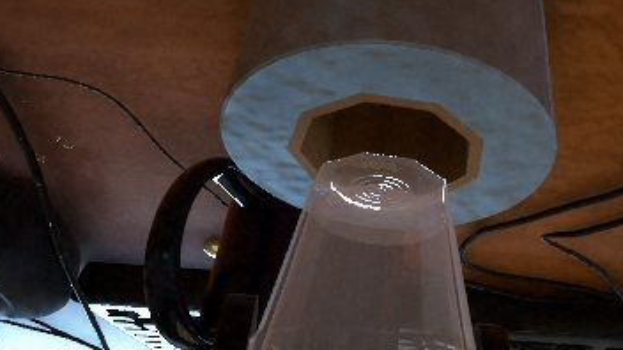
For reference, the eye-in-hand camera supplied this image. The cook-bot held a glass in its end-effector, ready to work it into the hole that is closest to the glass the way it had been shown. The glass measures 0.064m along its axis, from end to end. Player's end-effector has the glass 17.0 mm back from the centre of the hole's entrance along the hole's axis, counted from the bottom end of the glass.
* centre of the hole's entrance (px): (385,154)
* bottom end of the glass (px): (380,186)
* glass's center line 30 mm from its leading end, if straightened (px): (368,305)
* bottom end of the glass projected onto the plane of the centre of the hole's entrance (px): (385,129)
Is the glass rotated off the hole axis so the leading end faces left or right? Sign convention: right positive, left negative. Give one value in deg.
0
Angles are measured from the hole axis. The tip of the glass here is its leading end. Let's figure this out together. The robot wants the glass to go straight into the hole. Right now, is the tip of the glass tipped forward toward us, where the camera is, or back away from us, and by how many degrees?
Forward toward us, 2 degrees.
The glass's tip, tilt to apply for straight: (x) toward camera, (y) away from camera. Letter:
y
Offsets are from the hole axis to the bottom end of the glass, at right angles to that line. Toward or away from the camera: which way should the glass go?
Away from the camera
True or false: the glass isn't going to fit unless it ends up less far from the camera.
False
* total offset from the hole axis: 1.19 cm
